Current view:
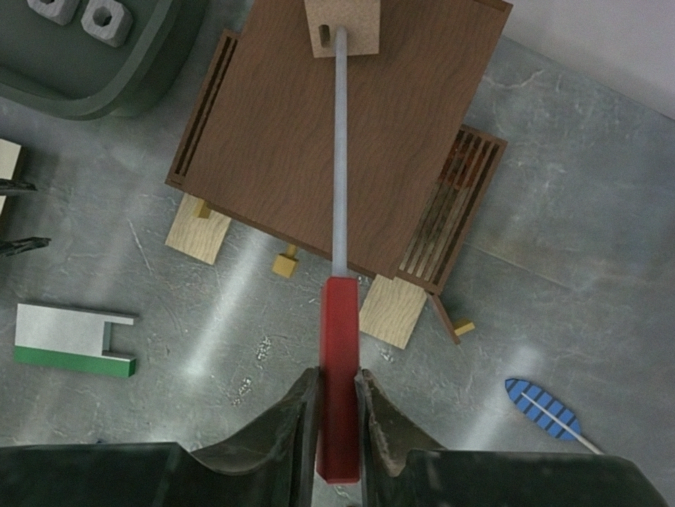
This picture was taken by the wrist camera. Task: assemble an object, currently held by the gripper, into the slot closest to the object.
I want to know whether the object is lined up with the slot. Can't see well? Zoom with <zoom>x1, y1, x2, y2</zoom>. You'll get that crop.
<zoom>290, 0, 400, 110</zoom>
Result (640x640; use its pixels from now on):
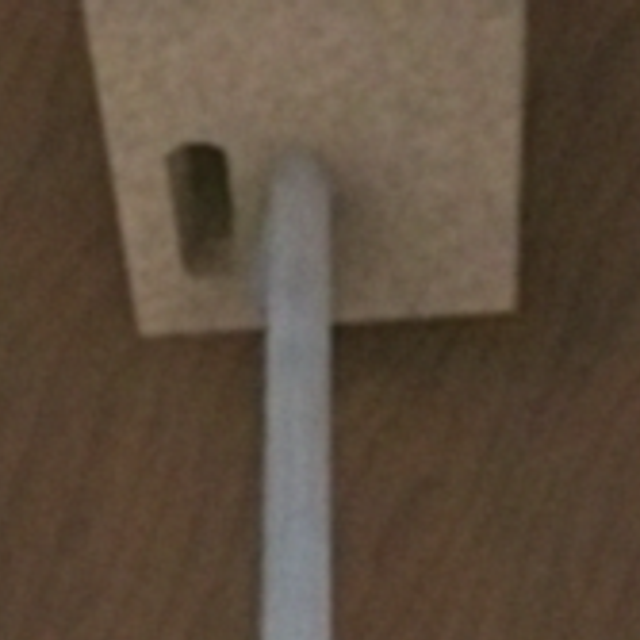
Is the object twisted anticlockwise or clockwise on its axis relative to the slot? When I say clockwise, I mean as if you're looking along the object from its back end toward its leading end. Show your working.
Across its leading end, its midline runs from (263, 219) to (315, 230)
Matched to the slot, that would run from (262, 226) to (316, 223)
So it's rolled about 17° clockwise
Answer: Clockwise
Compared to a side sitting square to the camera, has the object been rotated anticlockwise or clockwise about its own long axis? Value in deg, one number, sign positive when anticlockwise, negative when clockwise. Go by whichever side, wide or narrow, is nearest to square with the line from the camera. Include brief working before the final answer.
Across its leading end, its midline runs from (263, 219) to (315, 230)
Square to the camera, that would run from (262, 224) to (316, 225)
So it's rolled about 12° clockwise
Answer: -12
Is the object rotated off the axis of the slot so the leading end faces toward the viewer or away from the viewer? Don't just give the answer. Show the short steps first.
Leading end at (289, 225)
50 mm back along its center line: (285, 551)
If it were straight, that would be at (289, 588)
The difference has a component of 35.0 px toward the viewer
At about 7.16 px/mm, that's 35.0 / 7.16 = 4.9 mm
Its back end leans asin(4.9 / 50) = 6° that way, so its leading end points away from the viewer
Answer: Away
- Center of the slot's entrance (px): (203, 212)
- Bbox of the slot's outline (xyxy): [166, 141, 239, 277]
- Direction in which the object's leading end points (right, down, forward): [0.01, -0.91, 0.41]
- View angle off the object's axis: 35 degrees
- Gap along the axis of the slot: 2.9 mm
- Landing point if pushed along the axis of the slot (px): (289, 205)
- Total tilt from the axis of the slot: 6 degrees
